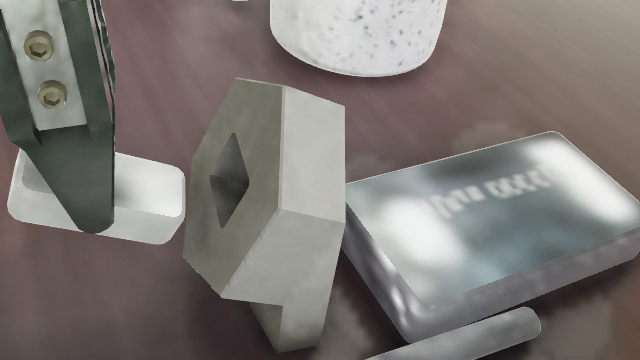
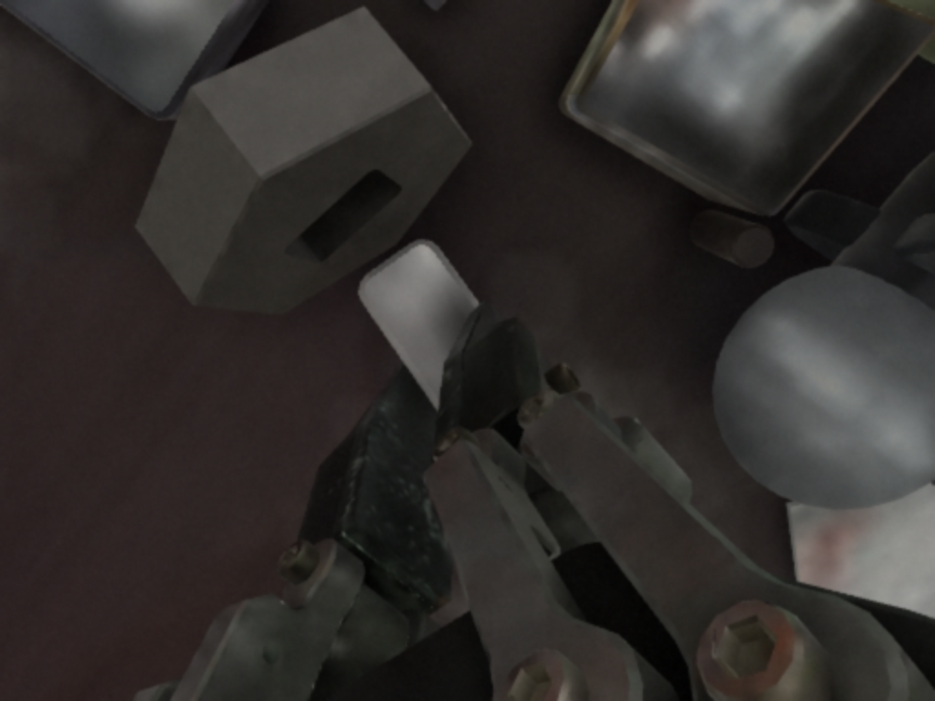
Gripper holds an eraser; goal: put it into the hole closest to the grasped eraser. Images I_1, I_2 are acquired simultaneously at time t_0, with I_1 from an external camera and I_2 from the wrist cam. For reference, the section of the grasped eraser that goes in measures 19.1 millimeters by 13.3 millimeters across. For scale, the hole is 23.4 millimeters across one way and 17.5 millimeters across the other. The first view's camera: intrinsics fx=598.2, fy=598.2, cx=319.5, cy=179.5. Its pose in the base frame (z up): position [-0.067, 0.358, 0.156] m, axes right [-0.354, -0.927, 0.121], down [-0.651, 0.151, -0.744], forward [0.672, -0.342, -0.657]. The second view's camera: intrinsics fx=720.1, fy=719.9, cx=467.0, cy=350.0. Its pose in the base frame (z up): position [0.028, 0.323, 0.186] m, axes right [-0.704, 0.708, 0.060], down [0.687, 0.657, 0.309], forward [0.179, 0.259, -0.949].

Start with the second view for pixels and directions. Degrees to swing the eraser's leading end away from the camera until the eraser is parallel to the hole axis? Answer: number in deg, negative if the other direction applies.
3
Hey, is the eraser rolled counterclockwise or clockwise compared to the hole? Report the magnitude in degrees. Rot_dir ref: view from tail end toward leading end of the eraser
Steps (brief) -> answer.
Across its leading end, its midline runs from (358, 286) to (424, 241)
Matched to the hole, that would run from (360, 287) to (422, 239)
So it's rolled about 14° clockwise
=> 14° clockwise
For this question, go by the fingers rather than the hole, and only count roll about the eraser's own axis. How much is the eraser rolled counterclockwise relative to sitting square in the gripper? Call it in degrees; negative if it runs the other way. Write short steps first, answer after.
Across its leading end, its midline runs from (358, 286) to (424, 241)
Square in the fingers, that would run from (362, 287) to (421, 238)
So it's rolled about 21° clockwise
=> -21
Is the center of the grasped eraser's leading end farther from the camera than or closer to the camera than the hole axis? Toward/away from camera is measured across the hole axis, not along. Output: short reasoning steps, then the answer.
The second view: leading end at (391, 263), hole at (345, 219)
The first view: leading end at (178, 207), hole at (227, 179)
Let g be the gap along the axis, d the offset away from the second view's camera, and s the offset to the right in the second view
s ≈ 1.8 mm
In the second view it looks 12.9 mm out along the axis: 0.93 g + 0.37 d = 12.9
In the first view it looks 10.9 mm across the axis (down is positive): 0.68 d + 0.73 s = 10.9
Solving: g = 8.3 mm, d = 14.1 mm
=> farther
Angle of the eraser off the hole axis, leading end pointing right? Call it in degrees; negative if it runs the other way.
3
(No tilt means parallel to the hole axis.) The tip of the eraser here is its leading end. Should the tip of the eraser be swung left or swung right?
It should be swung left.
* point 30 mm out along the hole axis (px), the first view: (118, 152)
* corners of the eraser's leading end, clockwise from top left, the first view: (187, 170), (186, 221), (169, 245), (171, 196)
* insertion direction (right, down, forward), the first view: [0.82, 0.22, 0.53]
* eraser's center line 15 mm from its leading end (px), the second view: (432, 321)
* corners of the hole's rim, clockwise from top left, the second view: (280, 252), (374, 166), (404, 188), (320, 264)
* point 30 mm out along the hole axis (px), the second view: (440, 340)
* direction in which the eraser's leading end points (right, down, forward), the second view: [-0.58, -0.81, 0.08]
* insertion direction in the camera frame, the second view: [-0.61, -0.78, 0.14]
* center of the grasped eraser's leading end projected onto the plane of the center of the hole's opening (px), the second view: (368, 234)
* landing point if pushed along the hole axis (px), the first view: (206, 213)
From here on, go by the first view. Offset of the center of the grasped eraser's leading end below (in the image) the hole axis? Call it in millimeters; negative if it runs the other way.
10.6
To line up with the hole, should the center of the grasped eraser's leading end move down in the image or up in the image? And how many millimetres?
10.6 mm up
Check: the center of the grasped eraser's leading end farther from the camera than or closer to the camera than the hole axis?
farther
